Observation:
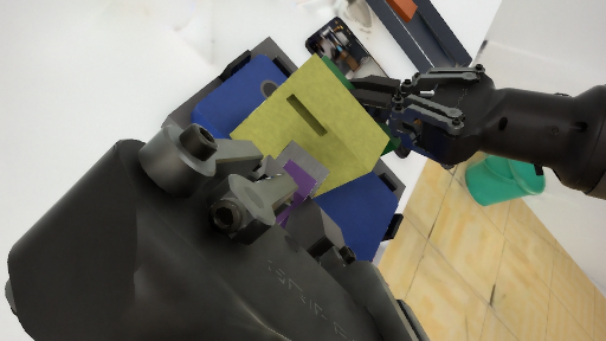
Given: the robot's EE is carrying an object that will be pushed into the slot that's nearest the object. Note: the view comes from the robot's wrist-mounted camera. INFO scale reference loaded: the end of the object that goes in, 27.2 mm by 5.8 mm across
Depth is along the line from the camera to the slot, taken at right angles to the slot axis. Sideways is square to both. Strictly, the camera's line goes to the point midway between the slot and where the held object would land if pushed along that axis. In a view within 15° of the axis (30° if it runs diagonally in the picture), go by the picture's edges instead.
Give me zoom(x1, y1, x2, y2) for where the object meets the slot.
zoom(250, 80, 400, 230)
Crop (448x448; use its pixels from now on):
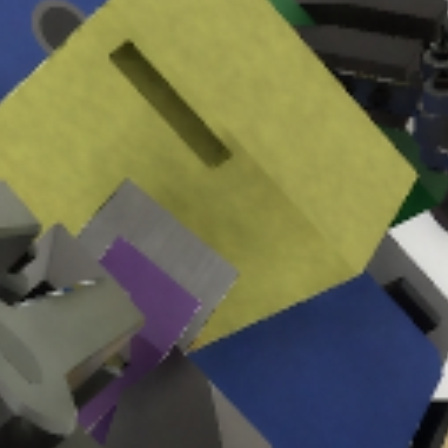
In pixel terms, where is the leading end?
(178, 231)
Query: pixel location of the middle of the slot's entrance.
(170, 106)
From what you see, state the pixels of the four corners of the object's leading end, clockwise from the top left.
(127, 175), (242, 271), (227, 285), (114, 191)
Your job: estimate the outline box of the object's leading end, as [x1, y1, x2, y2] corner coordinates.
[114, 175, 242, 285]
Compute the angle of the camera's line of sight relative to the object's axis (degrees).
48°
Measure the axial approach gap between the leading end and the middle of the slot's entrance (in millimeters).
14 mm
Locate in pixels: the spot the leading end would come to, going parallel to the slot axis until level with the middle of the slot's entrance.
(211, 187)
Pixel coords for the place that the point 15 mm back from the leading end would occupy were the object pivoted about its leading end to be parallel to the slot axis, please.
(138, 283)
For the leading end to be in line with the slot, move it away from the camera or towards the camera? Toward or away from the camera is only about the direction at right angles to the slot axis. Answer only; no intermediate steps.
Towards
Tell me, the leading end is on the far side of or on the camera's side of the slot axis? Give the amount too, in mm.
Far side, 10 mm
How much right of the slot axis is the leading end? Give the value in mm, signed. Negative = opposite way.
16
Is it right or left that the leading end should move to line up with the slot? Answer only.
Left
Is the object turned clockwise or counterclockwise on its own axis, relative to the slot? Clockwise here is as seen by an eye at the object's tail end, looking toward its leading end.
Counterclockwise
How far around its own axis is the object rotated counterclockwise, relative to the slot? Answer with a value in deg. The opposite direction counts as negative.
11
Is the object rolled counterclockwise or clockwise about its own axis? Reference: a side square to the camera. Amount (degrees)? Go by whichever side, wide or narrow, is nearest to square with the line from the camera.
Clockwise, 3°
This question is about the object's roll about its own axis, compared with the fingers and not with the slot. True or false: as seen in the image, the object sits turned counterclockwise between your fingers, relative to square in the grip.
True
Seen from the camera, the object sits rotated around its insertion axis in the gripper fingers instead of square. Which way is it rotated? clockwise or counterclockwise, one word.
counterclockwise
